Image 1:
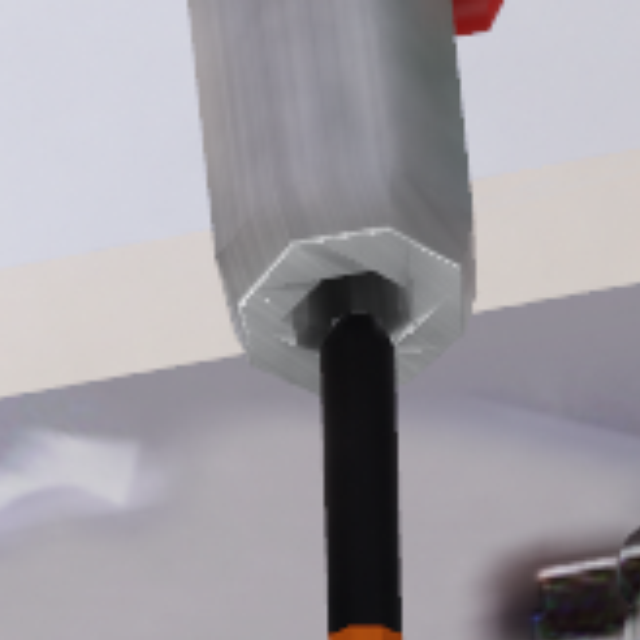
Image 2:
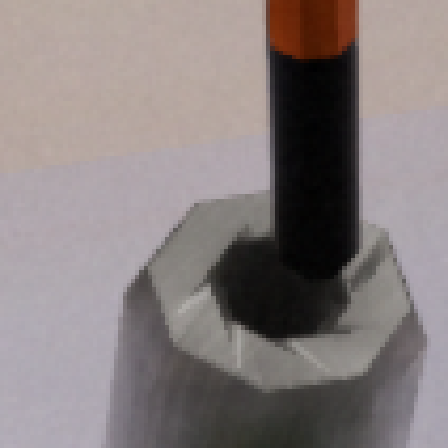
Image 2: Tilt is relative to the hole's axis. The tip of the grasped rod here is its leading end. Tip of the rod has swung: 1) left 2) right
2
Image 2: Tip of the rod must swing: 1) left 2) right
1
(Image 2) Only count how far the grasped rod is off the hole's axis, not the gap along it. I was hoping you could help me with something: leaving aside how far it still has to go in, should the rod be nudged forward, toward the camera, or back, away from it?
forward
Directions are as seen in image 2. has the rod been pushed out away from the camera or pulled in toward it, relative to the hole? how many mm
pushed out away from the camera, 0.9 mm
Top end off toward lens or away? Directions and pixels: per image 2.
away
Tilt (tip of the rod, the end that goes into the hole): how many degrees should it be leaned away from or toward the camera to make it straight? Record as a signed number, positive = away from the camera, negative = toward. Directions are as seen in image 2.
2.2°
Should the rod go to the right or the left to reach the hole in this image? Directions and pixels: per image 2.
The left
